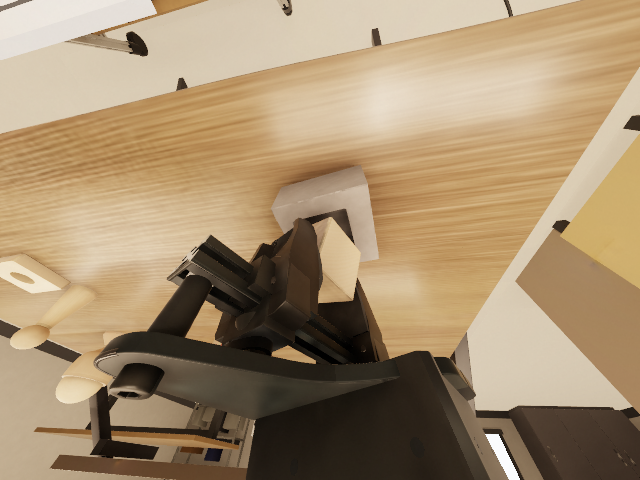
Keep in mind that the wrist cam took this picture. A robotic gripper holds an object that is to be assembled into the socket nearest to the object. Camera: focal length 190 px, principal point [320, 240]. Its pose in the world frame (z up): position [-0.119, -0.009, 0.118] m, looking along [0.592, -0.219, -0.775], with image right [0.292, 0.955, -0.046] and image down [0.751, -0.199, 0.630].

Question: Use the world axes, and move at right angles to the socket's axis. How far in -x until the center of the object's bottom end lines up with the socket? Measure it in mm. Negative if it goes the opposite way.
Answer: 0.4

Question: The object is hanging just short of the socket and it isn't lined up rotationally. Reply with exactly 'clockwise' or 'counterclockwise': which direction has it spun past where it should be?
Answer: counterclockwise

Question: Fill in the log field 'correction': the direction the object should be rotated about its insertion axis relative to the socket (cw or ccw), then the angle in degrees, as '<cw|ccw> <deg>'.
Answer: cw 20

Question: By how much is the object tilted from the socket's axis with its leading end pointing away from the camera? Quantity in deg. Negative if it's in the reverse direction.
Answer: -10

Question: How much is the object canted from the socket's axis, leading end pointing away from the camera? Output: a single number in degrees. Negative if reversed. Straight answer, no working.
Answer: -10

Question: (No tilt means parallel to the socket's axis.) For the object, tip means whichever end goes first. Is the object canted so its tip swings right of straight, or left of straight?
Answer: Right

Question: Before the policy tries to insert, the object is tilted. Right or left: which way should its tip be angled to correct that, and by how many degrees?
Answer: Left, 13 degrees

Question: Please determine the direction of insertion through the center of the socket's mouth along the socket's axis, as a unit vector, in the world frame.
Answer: [0.00, 0.00, -1.00]

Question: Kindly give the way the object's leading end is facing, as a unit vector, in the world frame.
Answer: [-0.10, 0.26, -0.96]
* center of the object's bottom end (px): [325, 242]
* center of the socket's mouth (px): [325, 237]
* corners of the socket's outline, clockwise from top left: [290, 221], [345, 208], [356, 251], [309, 260]
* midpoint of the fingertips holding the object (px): [314, 262]
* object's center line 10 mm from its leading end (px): [321, 256]
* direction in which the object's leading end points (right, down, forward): [0.26, -0.73, 0.63]
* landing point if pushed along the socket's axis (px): [326, 237]
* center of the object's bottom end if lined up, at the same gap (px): [325, 242]
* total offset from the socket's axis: 0.5 mm
